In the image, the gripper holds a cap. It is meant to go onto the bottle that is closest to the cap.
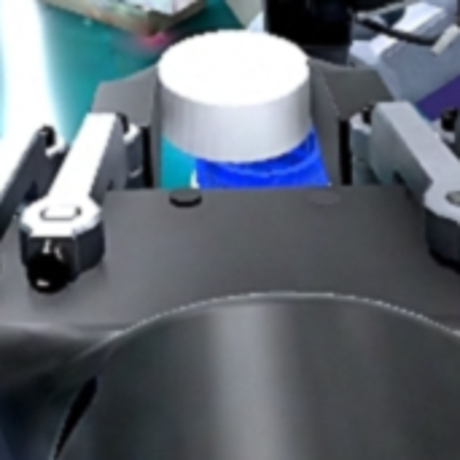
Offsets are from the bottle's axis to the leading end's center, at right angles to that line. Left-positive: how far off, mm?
5.9 mm
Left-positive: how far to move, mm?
-5.9 mm
